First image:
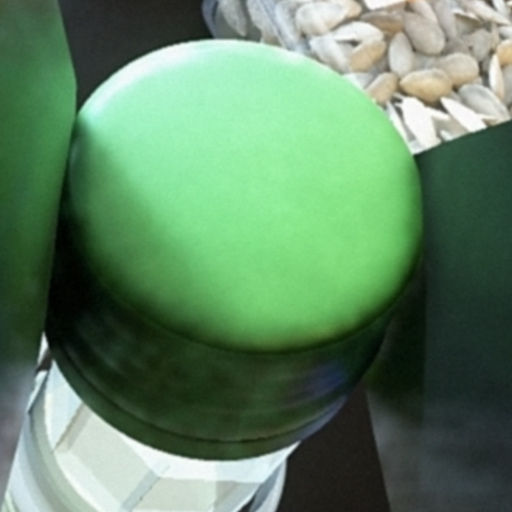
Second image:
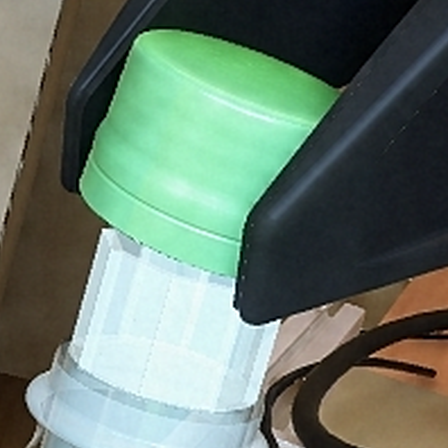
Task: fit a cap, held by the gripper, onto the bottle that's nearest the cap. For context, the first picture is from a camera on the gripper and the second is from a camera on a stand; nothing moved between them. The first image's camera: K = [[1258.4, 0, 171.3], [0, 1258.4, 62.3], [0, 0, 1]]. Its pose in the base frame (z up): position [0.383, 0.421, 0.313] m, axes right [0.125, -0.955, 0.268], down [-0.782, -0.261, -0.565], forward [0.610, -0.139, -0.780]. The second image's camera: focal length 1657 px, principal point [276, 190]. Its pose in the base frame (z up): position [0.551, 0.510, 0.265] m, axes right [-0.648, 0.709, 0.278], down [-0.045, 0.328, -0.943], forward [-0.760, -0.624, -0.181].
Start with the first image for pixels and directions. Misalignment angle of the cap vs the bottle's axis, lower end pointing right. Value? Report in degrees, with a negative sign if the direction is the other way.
7

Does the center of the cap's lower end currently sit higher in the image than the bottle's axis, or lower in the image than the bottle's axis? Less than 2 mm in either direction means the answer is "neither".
Higher

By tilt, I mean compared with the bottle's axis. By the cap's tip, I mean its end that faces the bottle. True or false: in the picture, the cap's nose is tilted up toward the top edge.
False
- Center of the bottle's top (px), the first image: [205, 355]
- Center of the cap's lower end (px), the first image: [206, 297]
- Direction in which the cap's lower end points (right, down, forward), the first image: [-0.14, 0.61, 0.78]
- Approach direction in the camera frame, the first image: [-0.27, 0.57, 0.78]
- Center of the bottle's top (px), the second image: [195, 258]
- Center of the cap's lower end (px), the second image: [198, 224]
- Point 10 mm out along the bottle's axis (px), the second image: [221, 168]
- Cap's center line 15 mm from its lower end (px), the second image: [250, 90]
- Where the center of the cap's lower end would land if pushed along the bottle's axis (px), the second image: [187, 263]
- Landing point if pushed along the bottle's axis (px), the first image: [191, 319]

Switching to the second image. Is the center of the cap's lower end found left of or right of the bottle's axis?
Left

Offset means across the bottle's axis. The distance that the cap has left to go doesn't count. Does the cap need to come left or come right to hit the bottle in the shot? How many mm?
Right, 0.7 mm

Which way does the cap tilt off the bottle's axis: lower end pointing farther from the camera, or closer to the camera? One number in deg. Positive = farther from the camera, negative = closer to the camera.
6

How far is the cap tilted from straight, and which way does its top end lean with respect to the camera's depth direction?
6 degrees, top end toward the camera
